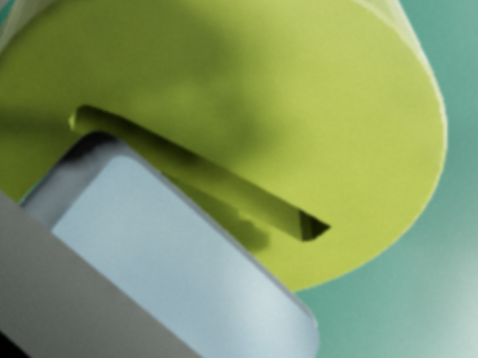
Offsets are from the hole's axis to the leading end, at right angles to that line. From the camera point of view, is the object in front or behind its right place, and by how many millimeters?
Behind, 1.7 mm

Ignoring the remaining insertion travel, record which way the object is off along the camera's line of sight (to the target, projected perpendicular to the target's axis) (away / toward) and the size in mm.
Away, 1.7 mm

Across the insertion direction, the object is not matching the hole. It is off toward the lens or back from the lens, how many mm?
Back from the lens, 1.7 mm.

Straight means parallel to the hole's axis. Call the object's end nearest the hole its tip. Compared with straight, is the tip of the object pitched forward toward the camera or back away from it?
The tip is pitched back away from the camera.

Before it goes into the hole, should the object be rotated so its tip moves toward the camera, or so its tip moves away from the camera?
It should be rotated so its tip moves toward the camera.

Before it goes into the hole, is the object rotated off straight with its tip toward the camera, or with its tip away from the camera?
It's rotated with its tip away from the camera.

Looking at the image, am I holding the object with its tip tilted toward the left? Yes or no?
No
